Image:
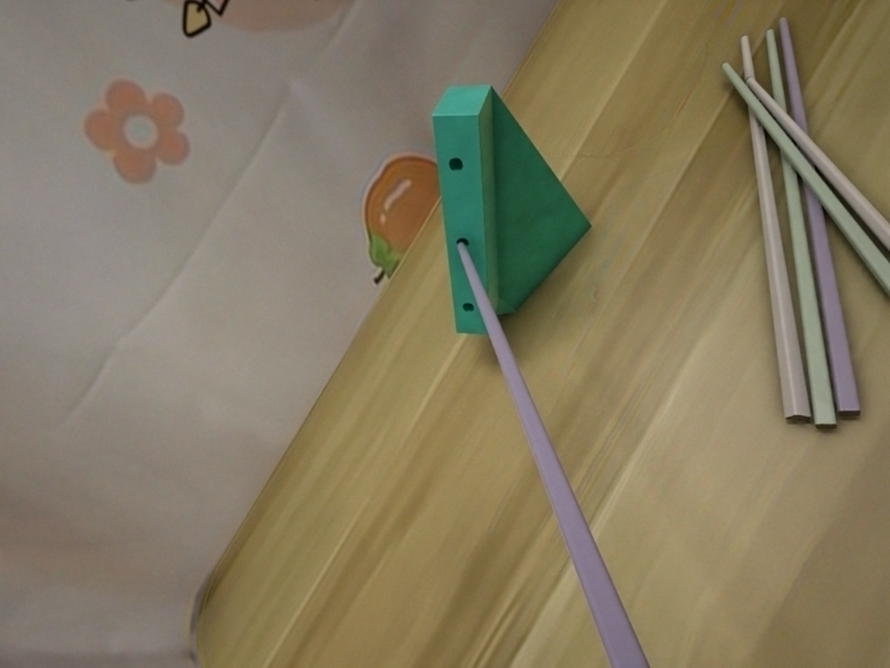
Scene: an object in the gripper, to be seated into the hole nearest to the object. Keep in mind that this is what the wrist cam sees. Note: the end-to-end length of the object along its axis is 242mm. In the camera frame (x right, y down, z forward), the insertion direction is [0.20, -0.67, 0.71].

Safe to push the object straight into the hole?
No. Swing the object's tail end 17 degrees to the left and 14 degrees further from the camera, pivoting on its leading end. Then slide it straight in.
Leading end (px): (461,245)
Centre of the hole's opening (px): (462,243)
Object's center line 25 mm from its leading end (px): (470,267)
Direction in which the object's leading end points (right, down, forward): [-0.14, -0.56, 0.82]
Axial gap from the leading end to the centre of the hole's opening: 2.1 mm
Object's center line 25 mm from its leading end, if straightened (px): (451,274)
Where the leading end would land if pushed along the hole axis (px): (461,243)
